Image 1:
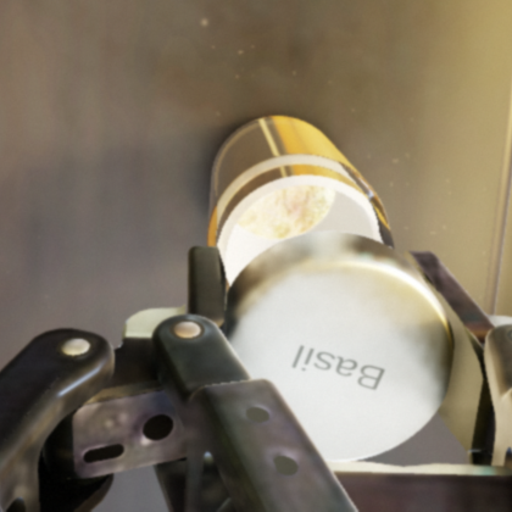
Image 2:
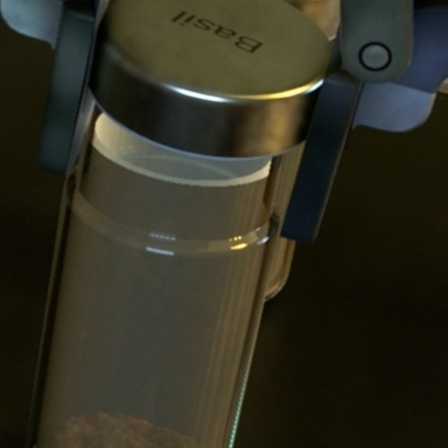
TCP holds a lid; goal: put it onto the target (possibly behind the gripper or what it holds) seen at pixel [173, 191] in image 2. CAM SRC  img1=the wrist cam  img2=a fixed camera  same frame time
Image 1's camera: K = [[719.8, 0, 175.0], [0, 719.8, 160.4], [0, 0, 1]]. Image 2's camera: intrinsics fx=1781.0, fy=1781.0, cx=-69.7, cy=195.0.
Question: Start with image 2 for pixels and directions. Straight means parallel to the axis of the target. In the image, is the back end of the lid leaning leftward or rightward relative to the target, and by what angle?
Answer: Rightward, 2°
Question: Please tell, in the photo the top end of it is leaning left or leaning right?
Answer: right
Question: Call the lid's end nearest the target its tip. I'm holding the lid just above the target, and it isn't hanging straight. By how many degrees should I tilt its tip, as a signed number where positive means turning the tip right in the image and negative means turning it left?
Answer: 2°
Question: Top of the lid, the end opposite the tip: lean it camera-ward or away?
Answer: Away
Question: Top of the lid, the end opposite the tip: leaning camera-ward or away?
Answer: Camera-ward
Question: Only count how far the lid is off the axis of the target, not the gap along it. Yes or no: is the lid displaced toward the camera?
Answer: Yes
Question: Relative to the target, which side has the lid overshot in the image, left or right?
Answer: Right
